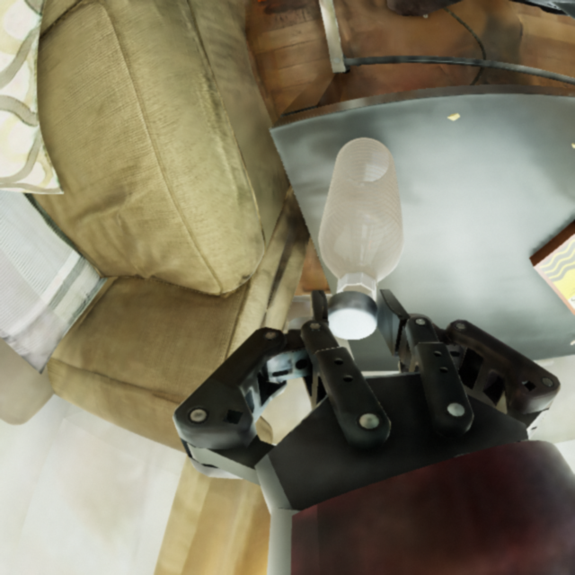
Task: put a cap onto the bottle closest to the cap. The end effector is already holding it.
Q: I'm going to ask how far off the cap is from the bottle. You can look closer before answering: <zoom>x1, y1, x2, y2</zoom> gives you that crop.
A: <zoom>290, 270, 390, 370</zoom>
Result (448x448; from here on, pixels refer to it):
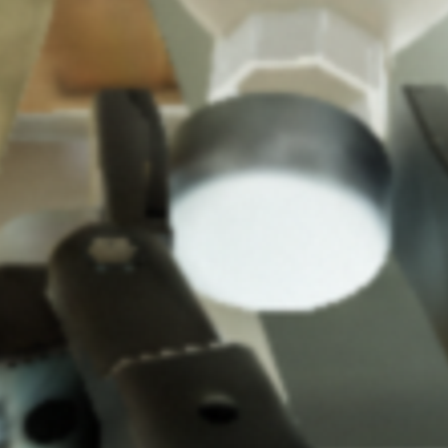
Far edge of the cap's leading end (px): x=270, y=240
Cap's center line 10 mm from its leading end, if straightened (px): x=270, y=231
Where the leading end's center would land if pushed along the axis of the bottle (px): x=282, y=117
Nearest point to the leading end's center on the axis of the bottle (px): x=292, y=170
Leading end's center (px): x=276, y=169
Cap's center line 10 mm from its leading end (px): x=271, y=229
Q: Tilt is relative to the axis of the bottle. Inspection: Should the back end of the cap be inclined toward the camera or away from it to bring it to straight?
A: The back end should be inclined 3° away from the camera.
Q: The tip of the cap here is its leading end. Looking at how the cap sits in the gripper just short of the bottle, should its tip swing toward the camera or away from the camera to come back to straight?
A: Its tip should swing 3° toward the camera.
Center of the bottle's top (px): x=297, y=118
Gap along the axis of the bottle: 9.0 mm
